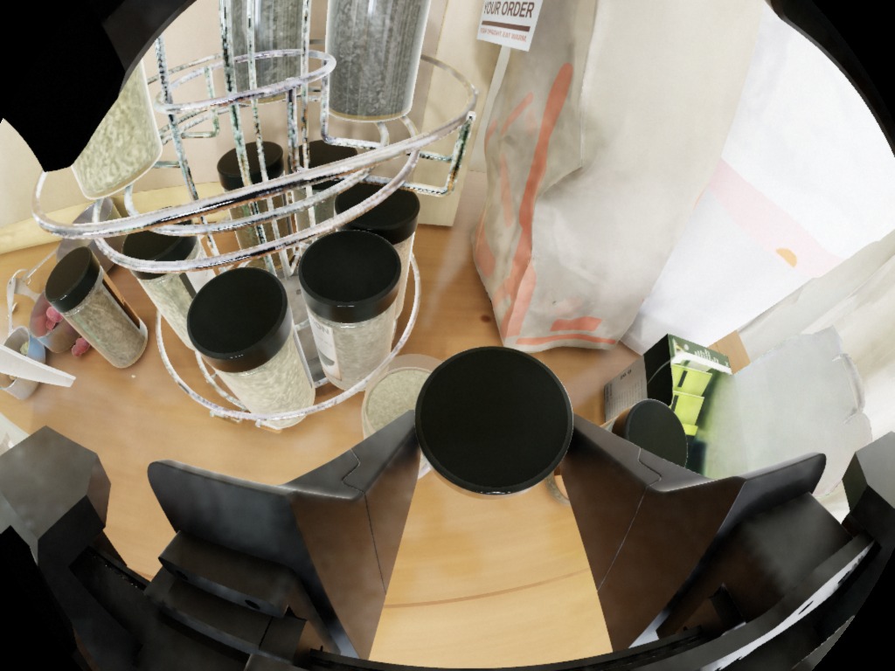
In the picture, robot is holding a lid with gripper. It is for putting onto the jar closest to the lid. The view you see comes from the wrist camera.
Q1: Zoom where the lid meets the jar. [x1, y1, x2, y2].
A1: [320, 340, 620, 640]
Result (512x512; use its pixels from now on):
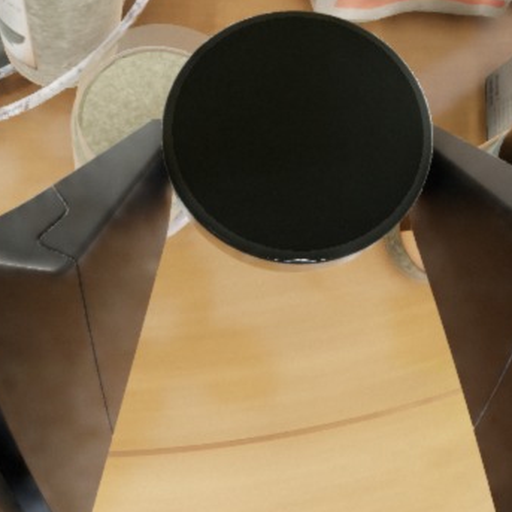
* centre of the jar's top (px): (160, 121)
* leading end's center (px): (293, 149)
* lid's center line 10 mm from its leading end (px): (298, 129)
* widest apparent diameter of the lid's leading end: 247 px
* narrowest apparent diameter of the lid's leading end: 231 px
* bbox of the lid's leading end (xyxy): [168, 41, 414, 273]
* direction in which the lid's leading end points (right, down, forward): [0.02, 0.56, 0.83]
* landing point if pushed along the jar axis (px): (242, 193)

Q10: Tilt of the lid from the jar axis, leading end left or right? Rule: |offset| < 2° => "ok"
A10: right

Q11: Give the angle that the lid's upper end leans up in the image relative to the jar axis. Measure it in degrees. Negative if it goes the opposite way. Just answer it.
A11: 3

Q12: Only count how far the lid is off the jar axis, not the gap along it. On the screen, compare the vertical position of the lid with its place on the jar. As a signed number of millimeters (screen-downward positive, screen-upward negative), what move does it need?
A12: -17 mm

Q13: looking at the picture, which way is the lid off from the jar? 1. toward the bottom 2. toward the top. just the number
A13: 1
